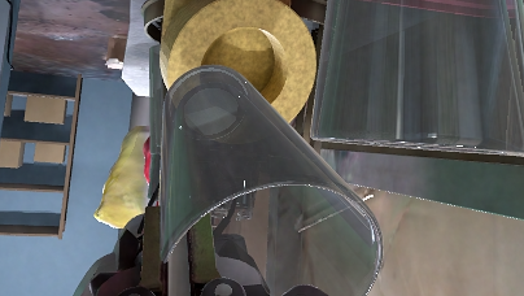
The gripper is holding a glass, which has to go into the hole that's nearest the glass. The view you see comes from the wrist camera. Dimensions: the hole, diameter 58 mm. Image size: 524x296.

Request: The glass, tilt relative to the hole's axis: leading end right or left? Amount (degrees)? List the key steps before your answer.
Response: Leading end at [209, 106]
50 mm back along its center line: [226, 154]
If it were straight, that would be at [232, 141]
The difference has a component of 4.7 px left
At about 2.07 px/mm, that's 4.7 / 2.07 = 2.3 mm
Its rear end leans asin(2.3 / 50) = 3° that way, so its leading end points right
So: right, 3 degrees
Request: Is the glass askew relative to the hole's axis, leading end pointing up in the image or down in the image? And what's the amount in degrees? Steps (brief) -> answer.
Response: Leading end at [209, 106]
50 mm back along its center line: [226, 154]
If it were straight, that would be at [232, 141]
The difference has a component of 12.7 px down in the image
At about 1.96 px/mm, that's 12.7 / 1.96 = 6.5 mm
Its rear end leans asin(6.5 / 50) = 7° that way, so its leading end points up in the image
So: up, 7 degrees
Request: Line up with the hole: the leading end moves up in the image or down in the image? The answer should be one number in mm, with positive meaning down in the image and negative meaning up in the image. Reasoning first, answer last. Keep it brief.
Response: Leading end at [209, 106], hole at [244, 72]
Gap along the axis ≈ 21.8 mm
Pushed straight in, it lands at [201, 95]
Its miss has a component of 20.8 px down in the image
Scale that way ≈ 1.52 px/mm
Offset = 20.8 / 1.52 = 13.7 mm
So: -13.7
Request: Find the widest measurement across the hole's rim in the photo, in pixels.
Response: 92 px
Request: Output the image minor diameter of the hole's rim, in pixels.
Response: 84 px
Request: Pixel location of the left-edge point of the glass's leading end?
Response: [163, 108]
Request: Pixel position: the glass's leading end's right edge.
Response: [253, 105]
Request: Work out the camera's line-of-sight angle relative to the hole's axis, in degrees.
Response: 23 degrees
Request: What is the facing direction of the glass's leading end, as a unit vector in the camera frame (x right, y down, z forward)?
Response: [-0.14, -0.39, 0.91]
